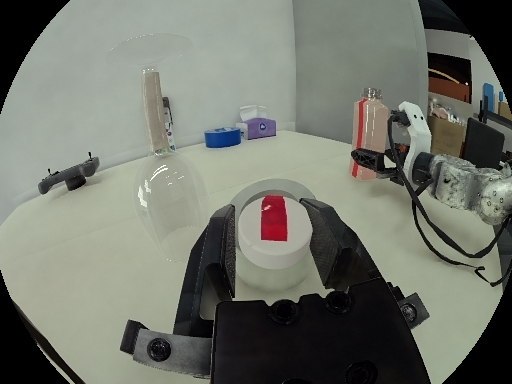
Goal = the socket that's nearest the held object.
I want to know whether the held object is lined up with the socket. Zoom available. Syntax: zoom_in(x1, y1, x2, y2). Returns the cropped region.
zoom_in(190, 160, 380, 350)
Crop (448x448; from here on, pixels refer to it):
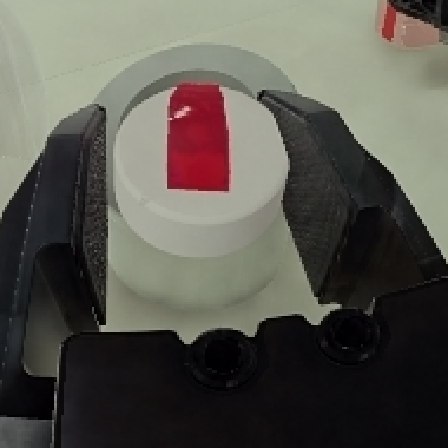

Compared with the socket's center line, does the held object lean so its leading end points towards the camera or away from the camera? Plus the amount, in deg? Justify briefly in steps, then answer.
Leading end at (199, 180)
10 mm back along its center line: (201, 156)
If it were straight, that would be at (193, 158)
The difference has a component of 0.8 px away from the camera
At about 3.78 px/mm, that's 0.8 / 3.78 = 0.2 mm
Its tail end leans asin(0.2 / 10) = 1° that way, so its leading end points towards the camera
Answer: Towards, 1°

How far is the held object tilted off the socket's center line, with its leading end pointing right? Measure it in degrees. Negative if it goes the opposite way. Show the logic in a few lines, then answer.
Leading end at (199, 180)
10 mm back along its center line: (201, 156)
If it were straight, that would be at (193, 158)
The difference has a component of 9.2 px right
At about 4.56 px/mm, that's 9.2 / 4.56 = 2.0 mm
Its tail end leans asin(2.0 / 10) = 12° that way, so its leading end points left
Answer: -12

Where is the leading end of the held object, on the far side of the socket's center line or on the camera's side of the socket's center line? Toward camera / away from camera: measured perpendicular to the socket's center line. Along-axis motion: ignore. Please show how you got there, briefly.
Leading end at (199, 180), socket at (187, 122)
Gap along the axis ≈ 6.6 mm
Pushed straight in, it lands at (203, 193)
Its miss has a component of 72.9 px towards the camera
Scale that way ≈ 3.11 px/mm
Offset = 72.9 / 3.11 = 23.4 mm
Answer: Camera's side
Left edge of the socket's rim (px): (118, 141)
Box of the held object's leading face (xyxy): [114, 118, 282, 258]
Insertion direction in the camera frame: [0.22, 0.68, 0.70]
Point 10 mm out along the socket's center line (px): (181, 99)
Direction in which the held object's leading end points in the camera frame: [0.03, 0.74, 0.68]
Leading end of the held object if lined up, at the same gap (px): (183, 107)
